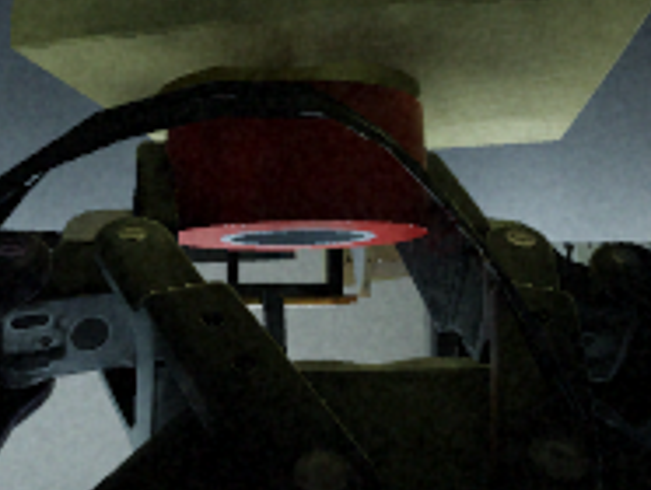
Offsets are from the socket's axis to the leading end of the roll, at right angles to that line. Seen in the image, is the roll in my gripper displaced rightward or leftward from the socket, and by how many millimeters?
Rightward, 1.2 mm
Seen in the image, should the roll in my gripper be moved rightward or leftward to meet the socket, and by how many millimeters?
Leftward, 1.2 mm
